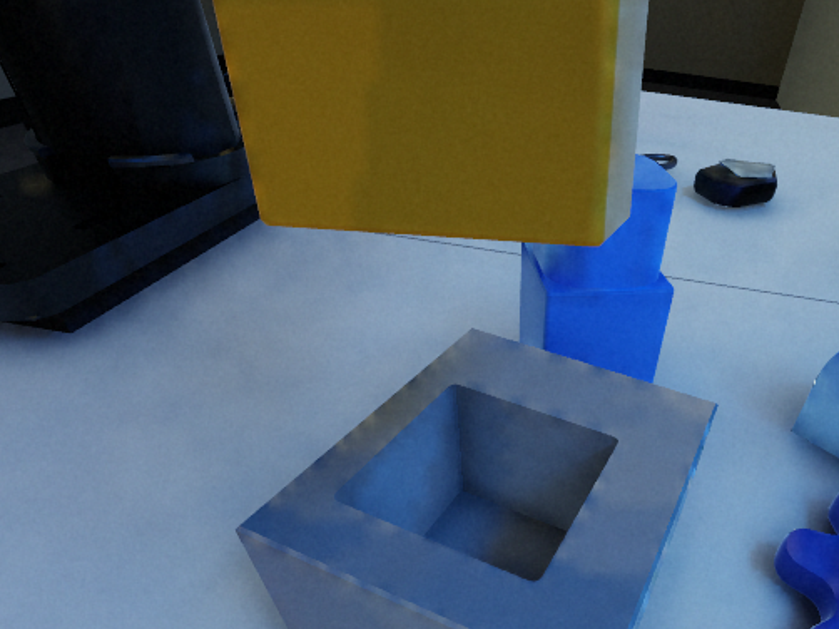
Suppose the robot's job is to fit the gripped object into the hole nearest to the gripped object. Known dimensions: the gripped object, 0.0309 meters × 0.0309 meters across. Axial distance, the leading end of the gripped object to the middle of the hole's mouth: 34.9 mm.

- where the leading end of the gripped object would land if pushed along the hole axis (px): (485,457)
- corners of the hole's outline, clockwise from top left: (329,498), (452,382), (620,438), (537,584)
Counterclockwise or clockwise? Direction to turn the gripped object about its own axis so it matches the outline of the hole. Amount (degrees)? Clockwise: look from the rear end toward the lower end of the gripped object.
12.3° clockwise
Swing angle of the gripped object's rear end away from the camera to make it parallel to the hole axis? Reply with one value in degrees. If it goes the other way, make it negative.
-14.9
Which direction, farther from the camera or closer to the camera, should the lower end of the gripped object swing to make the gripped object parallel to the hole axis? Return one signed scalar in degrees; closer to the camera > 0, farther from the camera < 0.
-14.9
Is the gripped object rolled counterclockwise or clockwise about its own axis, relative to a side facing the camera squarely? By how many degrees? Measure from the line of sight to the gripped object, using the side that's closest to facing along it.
18.2° clockwise
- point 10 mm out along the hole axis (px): (486,413)
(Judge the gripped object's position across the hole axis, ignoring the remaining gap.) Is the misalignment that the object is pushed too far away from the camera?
Yes
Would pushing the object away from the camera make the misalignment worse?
Yes
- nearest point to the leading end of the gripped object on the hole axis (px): (482,228)
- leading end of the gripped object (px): (478,221)
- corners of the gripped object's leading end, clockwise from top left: (255,225), (405,206), (630,219), (602,248)
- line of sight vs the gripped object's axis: 85.1°
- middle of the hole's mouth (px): (487,465)
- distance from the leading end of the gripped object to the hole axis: 1.9 mm
